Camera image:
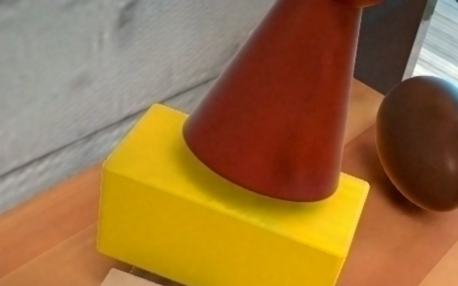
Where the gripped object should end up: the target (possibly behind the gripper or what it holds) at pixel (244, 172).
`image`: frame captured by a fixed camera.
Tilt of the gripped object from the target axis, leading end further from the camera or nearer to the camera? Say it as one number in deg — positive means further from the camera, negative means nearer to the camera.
-13
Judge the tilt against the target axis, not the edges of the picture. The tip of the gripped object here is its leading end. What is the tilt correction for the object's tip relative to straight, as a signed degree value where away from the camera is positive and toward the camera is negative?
+13°
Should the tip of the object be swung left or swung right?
It should be swung right.
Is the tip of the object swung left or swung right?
It's swung left.
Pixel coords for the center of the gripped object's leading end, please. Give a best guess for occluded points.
(260, 157)
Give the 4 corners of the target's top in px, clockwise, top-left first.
(154, 99), (372, 181), (347, 255), (100, 162)
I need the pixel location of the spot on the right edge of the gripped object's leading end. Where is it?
(336, 187)
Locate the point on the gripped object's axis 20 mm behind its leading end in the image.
(291, 81)
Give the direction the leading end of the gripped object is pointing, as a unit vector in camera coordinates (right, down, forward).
[-0.38, 0.80, 0.46]
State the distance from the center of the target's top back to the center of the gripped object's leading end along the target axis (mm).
5.5
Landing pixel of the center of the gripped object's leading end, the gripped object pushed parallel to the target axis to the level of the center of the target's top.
(256, 175)
